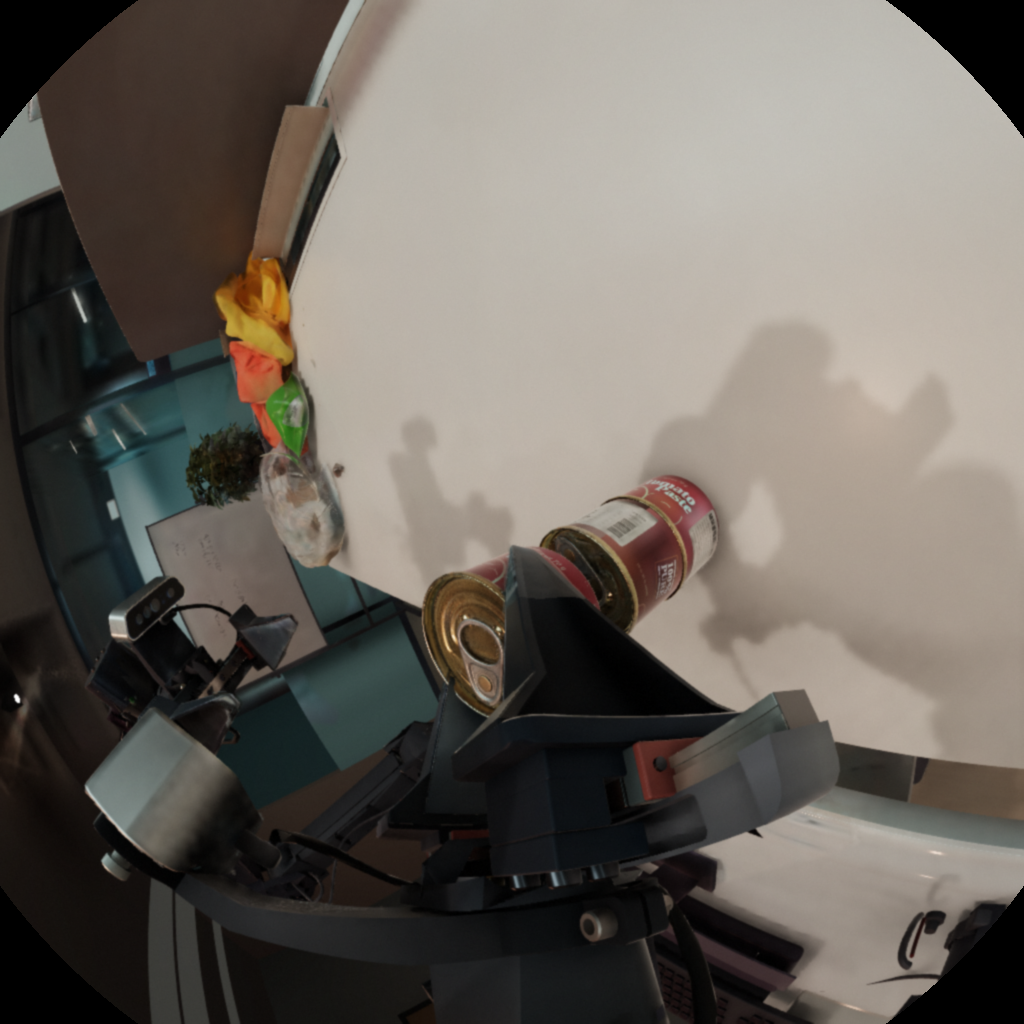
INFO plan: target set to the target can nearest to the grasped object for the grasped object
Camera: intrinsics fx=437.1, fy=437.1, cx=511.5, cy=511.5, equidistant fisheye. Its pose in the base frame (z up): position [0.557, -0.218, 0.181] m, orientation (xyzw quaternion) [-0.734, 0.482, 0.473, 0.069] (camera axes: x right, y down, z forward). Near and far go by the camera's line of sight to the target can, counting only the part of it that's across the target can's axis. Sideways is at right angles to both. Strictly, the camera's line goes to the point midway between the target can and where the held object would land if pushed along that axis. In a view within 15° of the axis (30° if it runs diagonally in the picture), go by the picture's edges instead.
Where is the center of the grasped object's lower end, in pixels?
(546, 610)
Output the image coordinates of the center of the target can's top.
(581, 589)
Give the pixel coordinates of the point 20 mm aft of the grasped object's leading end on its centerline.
(513, 631)
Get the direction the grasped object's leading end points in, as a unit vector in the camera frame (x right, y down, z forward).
[0.65, -0.20, 0.73]
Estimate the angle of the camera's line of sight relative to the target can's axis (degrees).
54.2
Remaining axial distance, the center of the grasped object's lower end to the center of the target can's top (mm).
20 mm
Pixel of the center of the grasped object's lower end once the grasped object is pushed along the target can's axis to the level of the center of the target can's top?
(580, 588)
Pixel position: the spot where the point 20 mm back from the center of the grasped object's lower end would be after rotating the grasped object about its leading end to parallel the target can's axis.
(506, 636)
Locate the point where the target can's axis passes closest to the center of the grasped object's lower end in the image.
(547, 611)
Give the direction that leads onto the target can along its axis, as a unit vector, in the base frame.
[0.00, 0.00, -1.00]
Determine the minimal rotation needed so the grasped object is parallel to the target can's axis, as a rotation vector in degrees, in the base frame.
[-6, -14, 0]
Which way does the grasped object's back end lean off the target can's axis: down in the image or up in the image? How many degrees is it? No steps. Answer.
0.8° up
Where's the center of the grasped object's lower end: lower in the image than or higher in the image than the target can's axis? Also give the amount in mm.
0 mm
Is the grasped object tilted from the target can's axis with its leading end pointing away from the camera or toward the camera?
away
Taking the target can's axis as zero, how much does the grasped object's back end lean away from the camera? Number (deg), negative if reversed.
-15.5
